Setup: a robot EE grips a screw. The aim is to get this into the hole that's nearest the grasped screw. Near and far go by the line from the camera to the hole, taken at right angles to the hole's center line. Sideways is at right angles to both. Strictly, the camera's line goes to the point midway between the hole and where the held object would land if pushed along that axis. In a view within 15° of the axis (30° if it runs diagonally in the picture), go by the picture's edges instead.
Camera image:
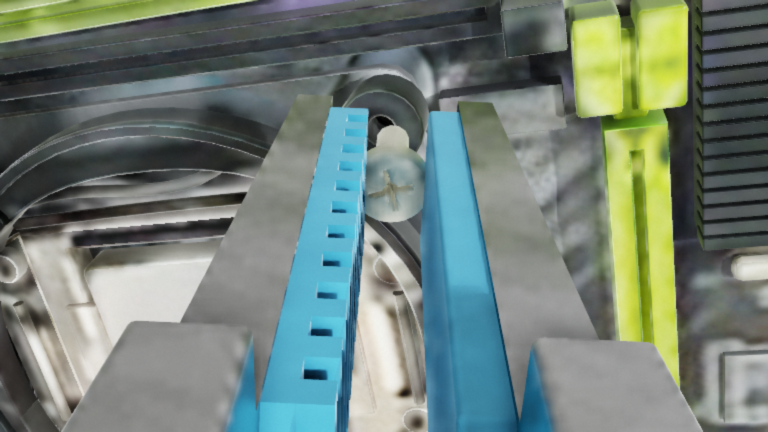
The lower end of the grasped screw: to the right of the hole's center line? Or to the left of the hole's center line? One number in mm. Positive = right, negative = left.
1.9

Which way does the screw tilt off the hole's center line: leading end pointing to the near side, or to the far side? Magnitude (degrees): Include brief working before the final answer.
Leading end at (392, 139)
10 mm back along its center line: (391, 171)
If it were straight, that would be at (379, 172)
The difference has a component of 4.7 px to the near side
At about 8.13 px/mm, that's 4.7 / 8.13 = 0.6 mm
Its back end leans asin(0.6 / 10) = 3° that way, so its leading end points to the far side
Answer: far side, 3°

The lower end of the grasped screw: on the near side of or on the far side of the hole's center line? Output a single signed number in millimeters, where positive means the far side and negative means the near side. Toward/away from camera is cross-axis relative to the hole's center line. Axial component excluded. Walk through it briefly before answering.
Leading end at (392, 139), hole at (380, 130)
Gap along the axis ≈ 12.2 mm
Pushed straight in, it lands at (406, 106)
Its miss has a component of 31.9 px to the near side
Scale that way ≈ 6.84 px/mm
Offset = 31.9 / 6.84 = 4.7 mm
Answer: -4.7

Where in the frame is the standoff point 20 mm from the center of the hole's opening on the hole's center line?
(353, 191)

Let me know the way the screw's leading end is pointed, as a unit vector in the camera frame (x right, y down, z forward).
[0.02, -0.44, 0.90]
